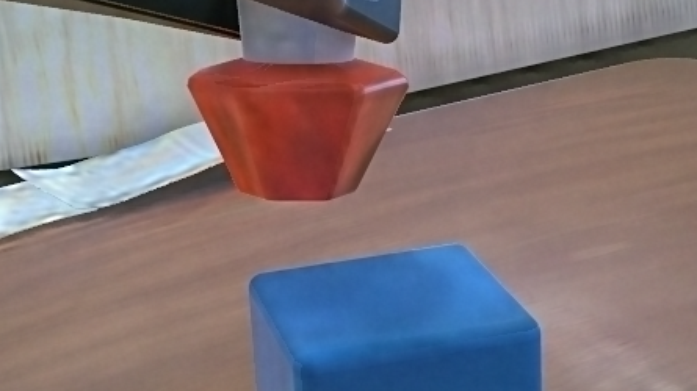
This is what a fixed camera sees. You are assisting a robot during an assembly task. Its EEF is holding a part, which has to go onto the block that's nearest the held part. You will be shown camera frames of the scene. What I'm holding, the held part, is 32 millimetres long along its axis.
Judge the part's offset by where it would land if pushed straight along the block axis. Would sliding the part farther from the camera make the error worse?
Yes
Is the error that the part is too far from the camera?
Yes
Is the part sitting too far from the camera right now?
Yes
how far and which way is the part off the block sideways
10.9 mm left
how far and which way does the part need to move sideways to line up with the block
10.9 mm right
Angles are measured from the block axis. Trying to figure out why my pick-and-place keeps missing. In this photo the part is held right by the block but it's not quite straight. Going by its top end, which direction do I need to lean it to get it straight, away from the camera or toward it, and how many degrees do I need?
Toward the camera, 12°
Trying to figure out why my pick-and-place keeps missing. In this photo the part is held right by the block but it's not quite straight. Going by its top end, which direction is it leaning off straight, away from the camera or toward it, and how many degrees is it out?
Away from the camera, 12°
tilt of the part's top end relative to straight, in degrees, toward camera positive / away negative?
-12°
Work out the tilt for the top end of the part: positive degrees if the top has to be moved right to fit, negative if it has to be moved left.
-4°
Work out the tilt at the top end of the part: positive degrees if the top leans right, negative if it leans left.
+4°
